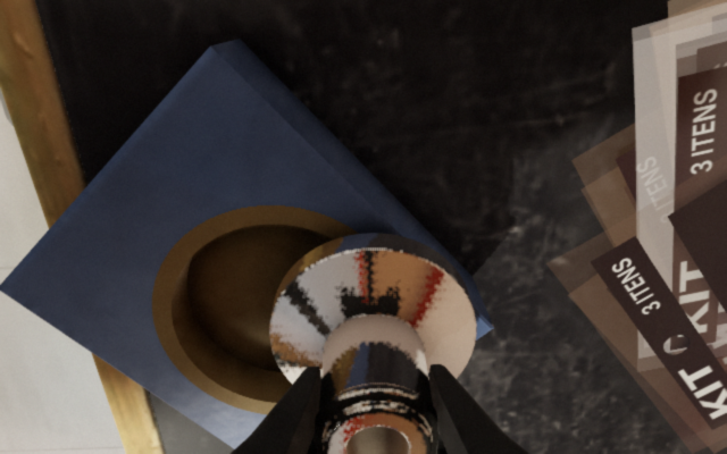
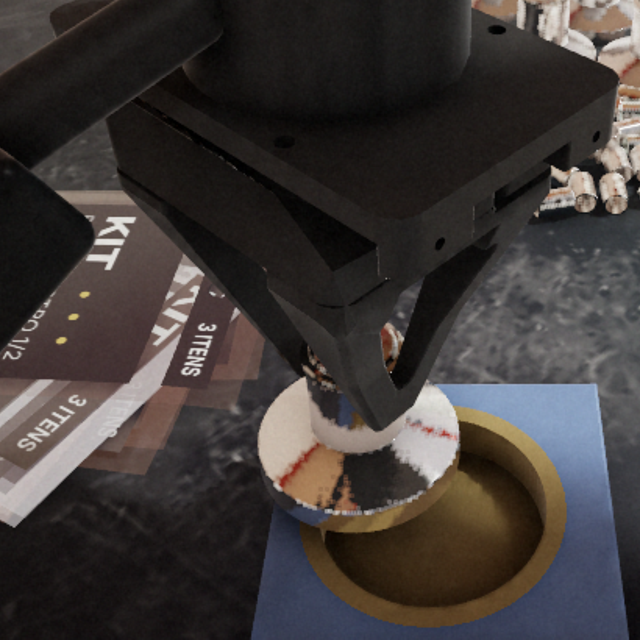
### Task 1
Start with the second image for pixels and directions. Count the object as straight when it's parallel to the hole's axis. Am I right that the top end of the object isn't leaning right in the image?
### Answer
No
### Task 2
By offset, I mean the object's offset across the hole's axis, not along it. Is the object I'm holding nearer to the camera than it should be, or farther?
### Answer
It's farther than it should be.
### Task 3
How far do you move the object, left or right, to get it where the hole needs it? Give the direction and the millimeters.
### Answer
19 mm right
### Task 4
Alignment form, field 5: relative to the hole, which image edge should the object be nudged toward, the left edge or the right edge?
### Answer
Right edge
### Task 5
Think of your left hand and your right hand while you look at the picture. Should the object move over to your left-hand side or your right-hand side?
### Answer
It should move over to the right-hand side.
